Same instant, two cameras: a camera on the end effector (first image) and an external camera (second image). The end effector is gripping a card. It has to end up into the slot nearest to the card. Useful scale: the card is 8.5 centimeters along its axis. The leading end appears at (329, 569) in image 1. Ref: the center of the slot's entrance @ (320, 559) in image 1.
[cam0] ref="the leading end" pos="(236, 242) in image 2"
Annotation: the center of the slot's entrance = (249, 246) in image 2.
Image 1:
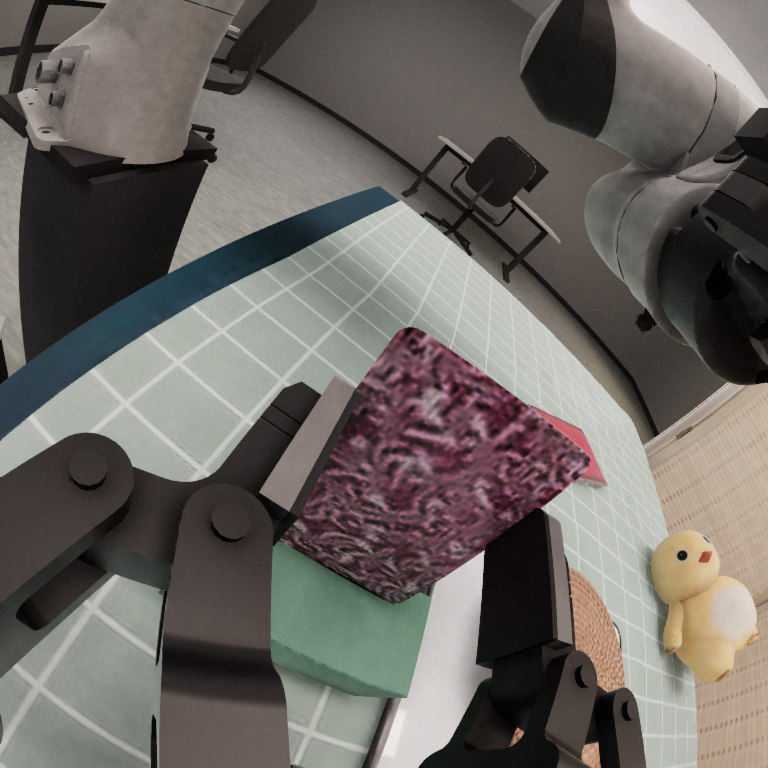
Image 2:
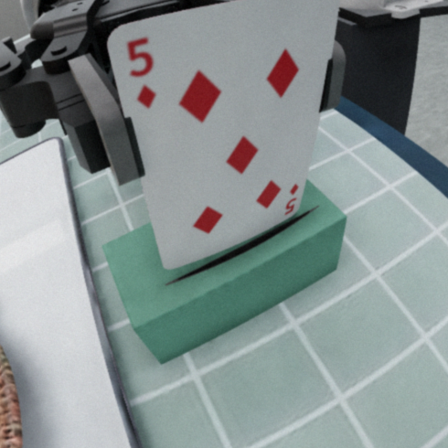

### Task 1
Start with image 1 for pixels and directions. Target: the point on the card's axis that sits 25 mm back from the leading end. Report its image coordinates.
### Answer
(367, 537)
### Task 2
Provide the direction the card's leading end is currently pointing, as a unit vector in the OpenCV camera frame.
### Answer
[-0.54, 0.70, 0.47]
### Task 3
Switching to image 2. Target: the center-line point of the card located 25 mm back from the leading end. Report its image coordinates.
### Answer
(239, 196)
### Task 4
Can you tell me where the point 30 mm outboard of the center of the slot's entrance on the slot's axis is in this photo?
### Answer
(241, 185)
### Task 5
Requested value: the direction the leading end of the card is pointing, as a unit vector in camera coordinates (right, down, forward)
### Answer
[0.10, 0.57, 0.81]
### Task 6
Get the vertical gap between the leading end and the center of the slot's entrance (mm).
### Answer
2.2 mm
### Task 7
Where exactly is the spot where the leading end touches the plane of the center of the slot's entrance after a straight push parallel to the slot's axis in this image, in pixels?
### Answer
(237, 245)
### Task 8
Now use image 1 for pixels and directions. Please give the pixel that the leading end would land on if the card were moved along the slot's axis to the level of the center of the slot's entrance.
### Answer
(326, 570)
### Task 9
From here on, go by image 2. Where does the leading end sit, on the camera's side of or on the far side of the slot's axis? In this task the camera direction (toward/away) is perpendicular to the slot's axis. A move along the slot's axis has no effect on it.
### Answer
Far side
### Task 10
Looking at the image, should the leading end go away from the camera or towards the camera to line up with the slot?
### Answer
Towards
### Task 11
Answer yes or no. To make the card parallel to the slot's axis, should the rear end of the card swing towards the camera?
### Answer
No
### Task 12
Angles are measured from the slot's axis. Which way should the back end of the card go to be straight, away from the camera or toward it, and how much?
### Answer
Away from the camera, 6 degrees.
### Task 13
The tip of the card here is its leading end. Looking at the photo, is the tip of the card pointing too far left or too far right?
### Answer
It's pointing too far left.
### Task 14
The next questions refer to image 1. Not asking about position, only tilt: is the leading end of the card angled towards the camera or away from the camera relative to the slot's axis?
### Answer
Towards
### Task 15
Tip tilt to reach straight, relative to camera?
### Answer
4° away from the camera.
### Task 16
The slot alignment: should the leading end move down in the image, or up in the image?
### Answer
Up
